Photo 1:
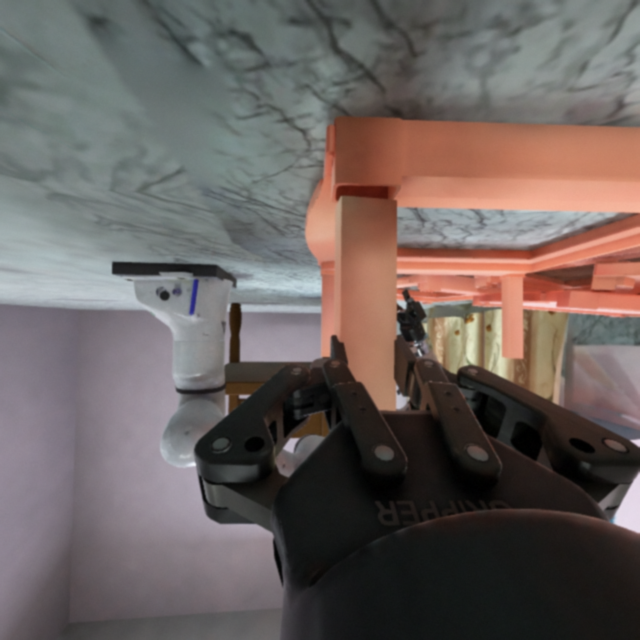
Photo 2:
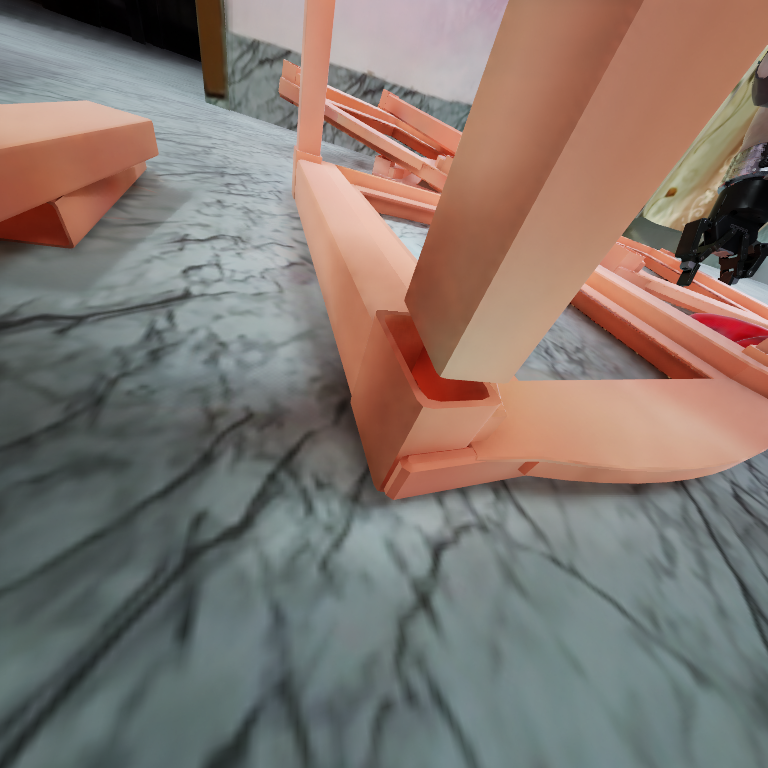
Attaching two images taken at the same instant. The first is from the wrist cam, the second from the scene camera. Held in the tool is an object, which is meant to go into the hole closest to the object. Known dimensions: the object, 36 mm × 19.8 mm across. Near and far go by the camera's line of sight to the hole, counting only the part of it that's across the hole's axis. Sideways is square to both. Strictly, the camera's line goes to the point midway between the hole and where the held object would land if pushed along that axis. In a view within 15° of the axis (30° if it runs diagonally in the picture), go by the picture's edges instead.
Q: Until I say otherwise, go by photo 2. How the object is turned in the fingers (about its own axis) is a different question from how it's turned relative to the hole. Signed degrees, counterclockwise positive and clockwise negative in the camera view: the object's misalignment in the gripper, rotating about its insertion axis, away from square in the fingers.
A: -7°

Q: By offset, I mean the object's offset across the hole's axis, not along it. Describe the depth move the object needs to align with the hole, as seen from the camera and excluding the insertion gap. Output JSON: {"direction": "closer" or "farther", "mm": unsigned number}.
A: {"direction": "closer", "mm": 4}

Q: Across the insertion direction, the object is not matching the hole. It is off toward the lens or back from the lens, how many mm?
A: Back from the lens, 4 mm.

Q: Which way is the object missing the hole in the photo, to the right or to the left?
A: It's missing it to the right.

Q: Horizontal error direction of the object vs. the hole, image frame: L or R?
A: R

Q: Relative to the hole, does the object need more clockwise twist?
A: No.
